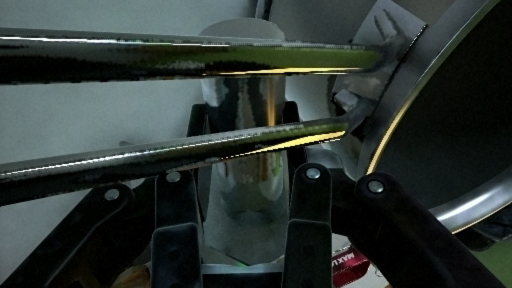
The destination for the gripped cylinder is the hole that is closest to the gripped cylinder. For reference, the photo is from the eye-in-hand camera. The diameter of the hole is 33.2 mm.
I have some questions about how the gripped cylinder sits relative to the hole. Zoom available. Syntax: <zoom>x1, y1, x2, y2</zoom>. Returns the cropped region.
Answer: <zoom>140, 0, 420, 280</zoom>
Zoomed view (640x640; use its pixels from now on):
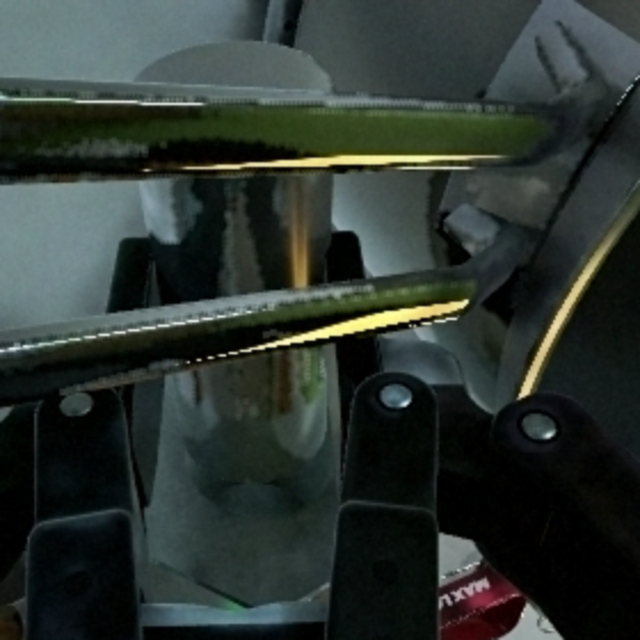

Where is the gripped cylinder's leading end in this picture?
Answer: (253, 424)

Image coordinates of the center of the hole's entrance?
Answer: (260, 452)

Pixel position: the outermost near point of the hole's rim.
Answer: (257, 517)

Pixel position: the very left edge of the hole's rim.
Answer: (185, 448)

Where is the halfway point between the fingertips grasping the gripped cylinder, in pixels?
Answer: (242, 270)

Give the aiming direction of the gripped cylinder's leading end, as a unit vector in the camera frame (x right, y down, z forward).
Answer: [0.03, 0.71, 0.70]

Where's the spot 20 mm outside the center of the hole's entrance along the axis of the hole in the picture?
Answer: (264, 393)

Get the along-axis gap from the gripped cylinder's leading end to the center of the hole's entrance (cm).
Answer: 0.5 cm

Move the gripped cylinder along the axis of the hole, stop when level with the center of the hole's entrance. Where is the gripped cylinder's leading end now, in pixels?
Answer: (252, 438)

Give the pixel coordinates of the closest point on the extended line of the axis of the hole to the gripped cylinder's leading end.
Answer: (261, 438)

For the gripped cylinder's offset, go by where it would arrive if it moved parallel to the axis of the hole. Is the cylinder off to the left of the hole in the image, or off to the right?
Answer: It's off to the left.

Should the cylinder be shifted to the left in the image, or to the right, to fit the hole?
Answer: It should be shifted to the right.

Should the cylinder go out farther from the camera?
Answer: No

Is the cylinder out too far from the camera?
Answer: Yes

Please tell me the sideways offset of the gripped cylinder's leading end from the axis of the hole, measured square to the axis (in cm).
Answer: 0.4 cm
